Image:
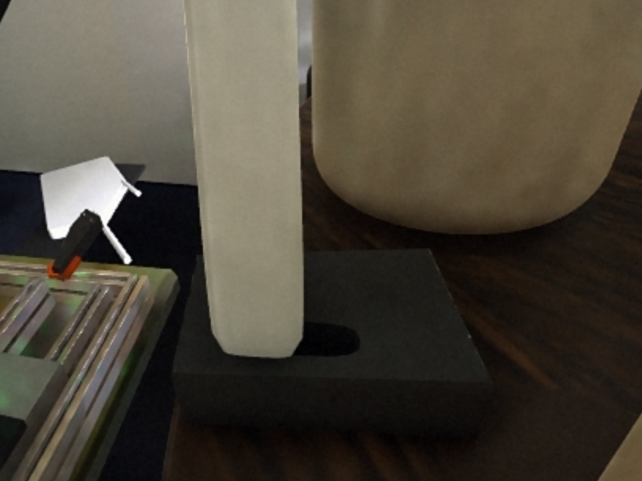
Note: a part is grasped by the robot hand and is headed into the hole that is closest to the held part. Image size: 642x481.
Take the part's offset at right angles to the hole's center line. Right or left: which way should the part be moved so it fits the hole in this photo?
right
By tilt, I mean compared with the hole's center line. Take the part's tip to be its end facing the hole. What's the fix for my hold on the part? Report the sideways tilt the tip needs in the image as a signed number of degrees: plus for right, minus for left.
2.4°
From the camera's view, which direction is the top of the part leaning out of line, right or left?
Right
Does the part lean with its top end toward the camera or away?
toward
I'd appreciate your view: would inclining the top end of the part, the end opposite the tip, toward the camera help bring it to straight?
No
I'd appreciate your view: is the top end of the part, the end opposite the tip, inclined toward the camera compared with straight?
Yes
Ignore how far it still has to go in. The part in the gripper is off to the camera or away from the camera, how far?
To the camera, 3.7 mm.
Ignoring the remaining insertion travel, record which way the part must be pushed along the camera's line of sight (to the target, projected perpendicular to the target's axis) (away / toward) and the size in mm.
Away, 3.7 mm
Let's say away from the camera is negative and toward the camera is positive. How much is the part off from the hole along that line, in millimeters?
+3.7 mm
